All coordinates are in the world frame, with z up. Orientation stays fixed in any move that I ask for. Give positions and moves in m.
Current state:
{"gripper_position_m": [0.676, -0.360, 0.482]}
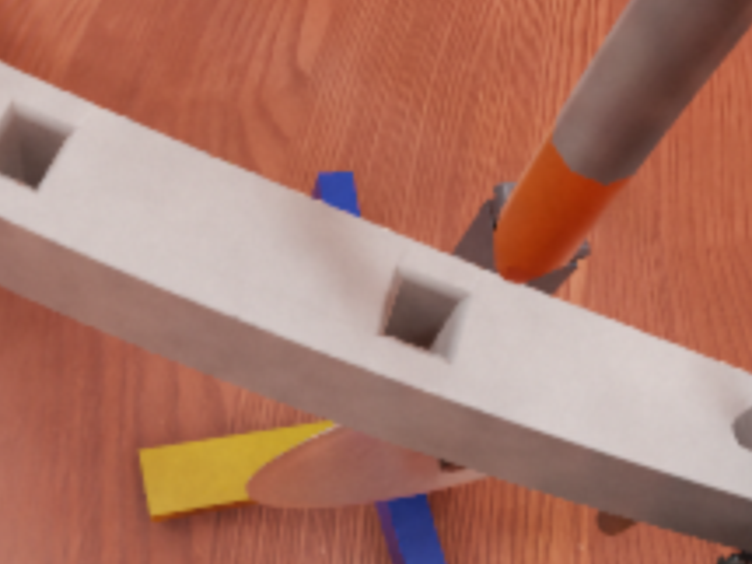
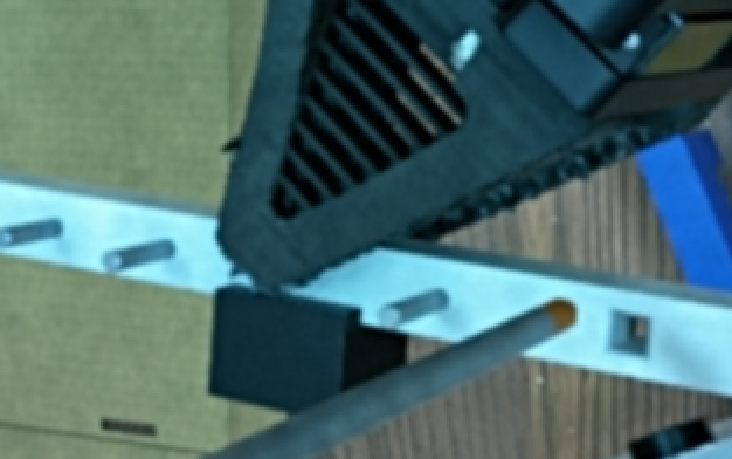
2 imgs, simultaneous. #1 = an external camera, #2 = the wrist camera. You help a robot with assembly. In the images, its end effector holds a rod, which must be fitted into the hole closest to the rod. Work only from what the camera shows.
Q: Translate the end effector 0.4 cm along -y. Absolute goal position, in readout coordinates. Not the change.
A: [0.676, -0.364, 0.482]
